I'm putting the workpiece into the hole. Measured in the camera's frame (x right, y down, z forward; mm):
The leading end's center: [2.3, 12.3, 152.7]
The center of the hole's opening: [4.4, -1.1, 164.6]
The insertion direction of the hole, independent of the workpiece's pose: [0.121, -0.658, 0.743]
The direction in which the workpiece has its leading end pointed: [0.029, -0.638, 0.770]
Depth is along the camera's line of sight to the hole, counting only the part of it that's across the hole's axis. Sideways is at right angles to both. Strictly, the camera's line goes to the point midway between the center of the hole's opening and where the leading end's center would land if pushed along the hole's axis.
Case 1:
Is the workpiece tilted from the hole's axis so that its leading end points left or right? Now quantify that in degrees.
left, 5.0°
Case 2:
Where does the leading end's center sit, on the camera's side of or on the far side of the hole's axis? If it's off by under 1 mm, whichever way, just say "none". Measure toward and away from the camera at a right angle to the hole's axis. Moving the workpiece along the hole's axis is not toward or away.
far side
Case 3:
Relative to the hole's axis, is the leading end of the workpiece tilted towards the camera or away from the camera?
away
